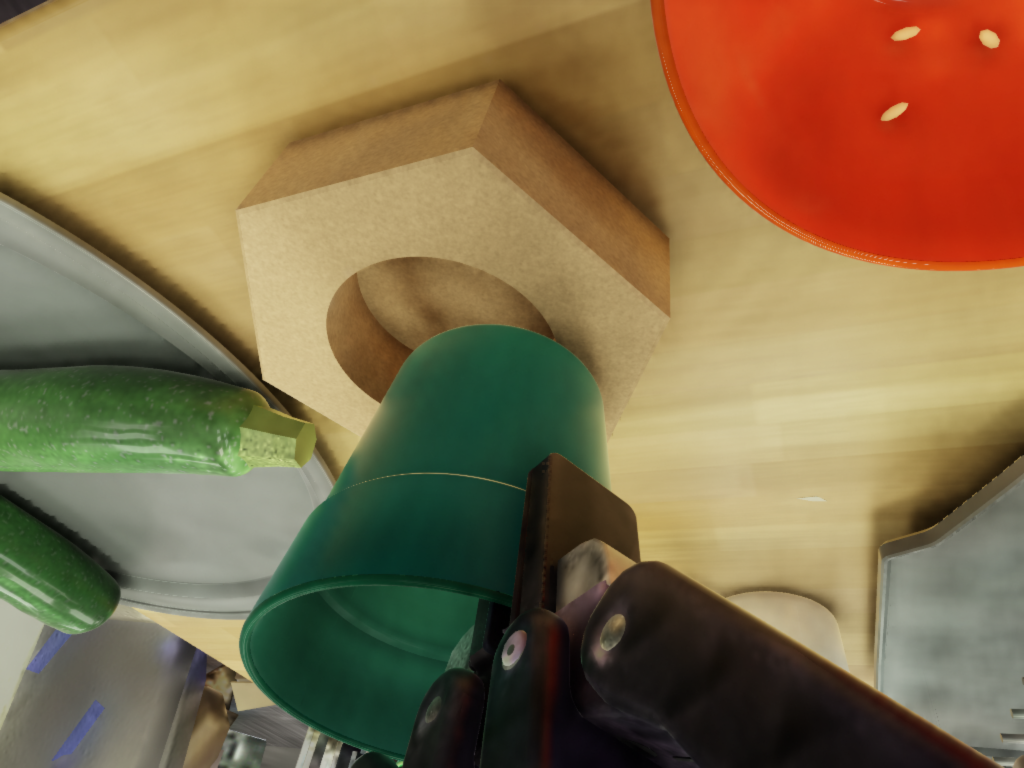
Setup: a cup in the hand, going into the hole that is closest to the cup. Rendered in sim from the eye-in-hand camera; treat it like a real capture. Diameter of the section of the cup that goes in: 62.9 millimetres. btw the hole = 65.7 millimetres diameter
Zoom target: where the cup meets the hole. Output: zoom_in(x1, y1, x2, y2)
zoom_in(310, 138, 940, 768)
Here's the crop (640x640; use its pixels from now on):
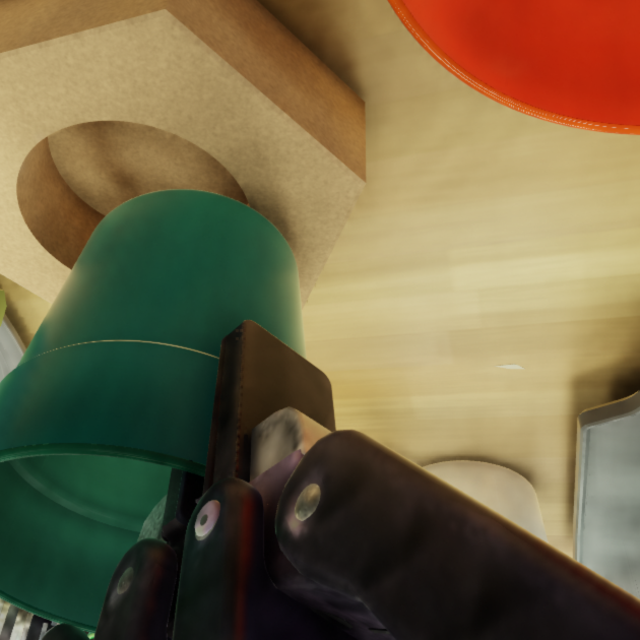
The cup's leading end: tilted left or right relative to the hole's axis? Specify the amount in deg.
0°
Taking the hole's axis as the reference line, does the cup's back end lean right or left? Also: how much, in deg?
0°
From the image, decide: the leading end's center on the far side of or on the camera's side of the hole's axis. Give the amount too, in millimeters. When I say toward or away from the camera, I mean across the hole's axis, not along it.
far side, 8 mm
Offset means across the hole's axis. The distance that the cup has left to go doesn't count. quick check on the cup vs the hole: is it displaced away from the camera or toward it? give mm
away from the camera, 8 mm
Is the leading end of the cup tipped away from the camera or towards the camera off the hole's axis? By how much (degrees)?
away, 7°
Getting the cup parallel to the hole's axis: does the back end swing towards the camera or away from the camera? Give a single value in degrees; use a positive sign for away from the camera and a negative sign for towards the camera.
7
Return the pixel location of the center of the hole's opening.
[133, 219]
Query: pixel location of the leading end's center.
[192, 270]
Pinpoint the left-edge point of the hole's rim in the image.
[15, 187]
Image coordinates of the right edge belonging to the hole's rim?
[249, 251]
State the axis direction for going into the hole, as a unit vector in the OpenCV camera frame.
[0.15, -0.73, 0.67]
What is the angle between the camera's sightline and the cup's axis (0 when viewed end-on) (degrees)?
43°
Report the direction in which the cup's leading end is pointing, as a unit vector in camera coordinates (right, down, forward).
[0.12, -0.64, 0.76]
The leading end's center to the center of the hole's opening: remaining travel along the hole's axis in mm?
5 mm
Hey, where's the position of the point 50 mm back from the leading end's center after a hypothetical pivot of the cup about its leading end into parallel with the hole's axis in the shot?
[155, 434]
